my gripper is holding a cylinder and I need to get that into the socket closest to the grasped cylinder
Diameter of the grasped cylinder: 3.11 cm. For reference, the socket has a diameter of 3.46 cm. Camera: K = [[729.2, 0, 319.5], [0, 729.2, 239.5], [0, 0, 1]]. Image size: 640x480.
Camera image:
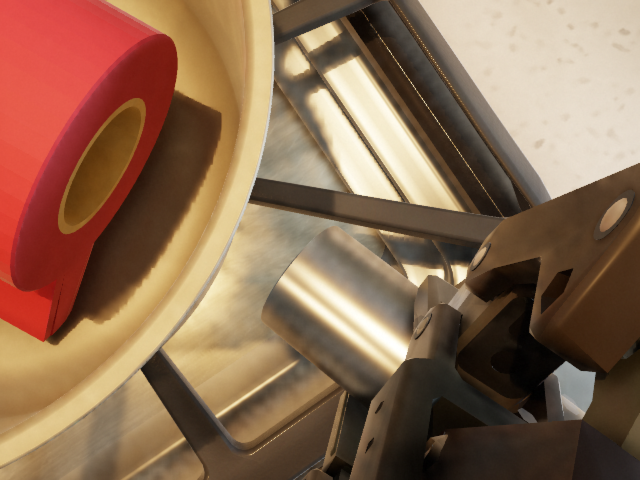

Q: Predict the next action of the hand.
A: Swing the cylinder's back end 8.8 deg toward the top of the picture and 14.5 deg further from the camera, pivoting on its leading end. Then guide it straight in.
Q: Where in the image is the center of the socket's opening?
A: (104, 166)
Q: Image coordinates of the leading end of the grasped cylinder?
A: (300, 274)
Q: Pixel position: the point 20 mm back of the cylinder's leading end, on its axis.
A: (361, 322)
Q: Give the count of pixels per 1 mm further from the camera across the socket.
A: 1.1
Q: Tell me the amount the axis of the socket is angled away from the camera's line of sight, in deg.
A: 73.8
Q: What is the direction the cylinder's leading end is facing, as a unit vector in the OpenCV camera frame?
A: [-0.77, -0.59, 0.24]
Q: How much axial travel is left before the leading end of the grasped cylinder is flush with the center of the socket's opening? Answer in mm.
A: 57.0 mm
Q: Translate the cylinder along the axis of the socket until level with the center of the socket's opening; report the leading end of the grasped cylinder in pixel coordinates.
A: (105, 165)
